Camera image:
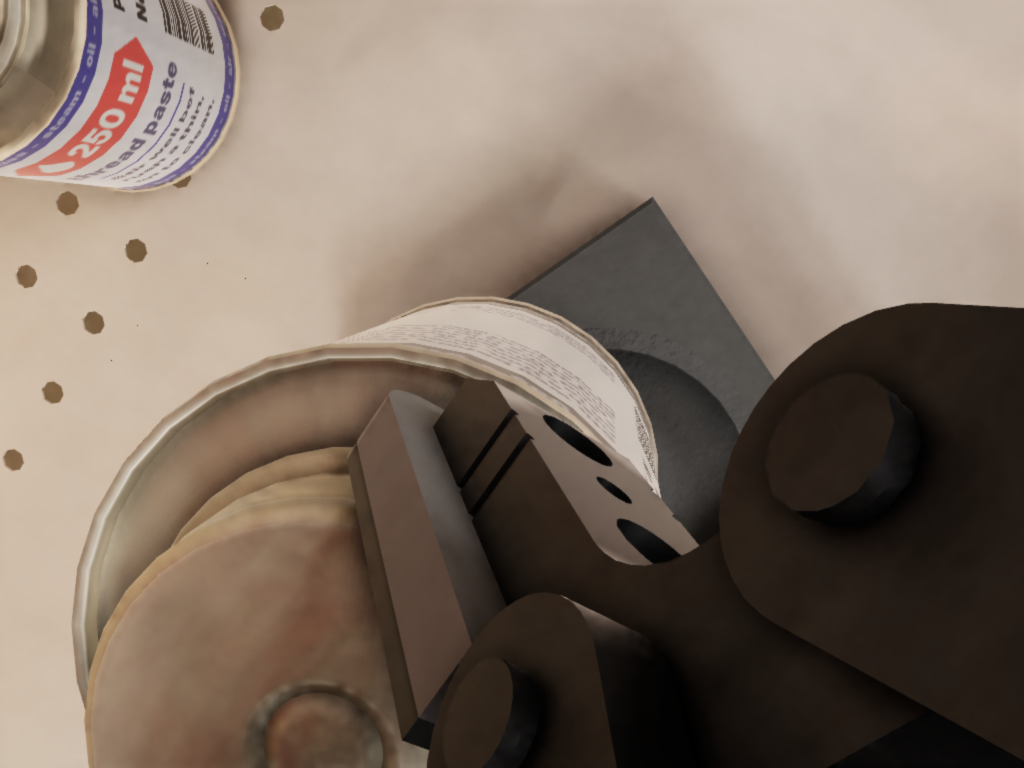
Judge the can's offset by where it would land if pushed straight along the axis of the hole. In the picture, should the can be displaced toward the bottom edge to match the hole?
Yes
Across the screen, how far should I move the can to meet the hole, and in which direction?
24 mm to the right
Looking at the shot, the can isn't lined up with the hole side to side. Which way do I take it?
Right
